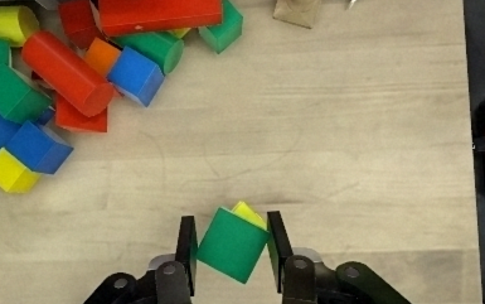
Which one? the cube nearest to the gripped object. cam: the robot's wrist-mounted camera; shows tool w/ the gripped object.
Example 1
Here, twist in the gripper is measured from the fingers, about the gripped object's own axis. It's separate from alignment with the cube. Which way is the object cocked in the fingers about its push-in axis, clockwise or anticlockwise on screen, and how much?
clockwise, 30°
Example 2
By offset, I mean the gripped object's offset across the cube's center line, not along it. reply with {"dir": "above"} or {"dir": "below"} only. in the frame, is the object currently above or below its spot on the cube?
{"dir": "below"}
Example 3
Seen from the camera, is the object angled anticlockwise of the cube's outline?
Yes
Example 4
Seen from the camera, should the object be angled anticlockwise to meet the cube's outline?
No
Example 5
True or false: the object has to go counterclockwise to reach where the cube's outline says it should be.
False.
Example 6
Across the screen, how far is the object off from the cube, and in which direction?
9 mm to the left
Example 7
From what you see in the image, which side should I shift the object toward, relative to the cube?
The right
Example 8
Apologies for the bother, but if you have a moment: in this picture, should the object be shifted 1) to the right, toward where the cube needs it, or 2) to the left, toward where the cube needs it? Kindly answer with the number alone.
1
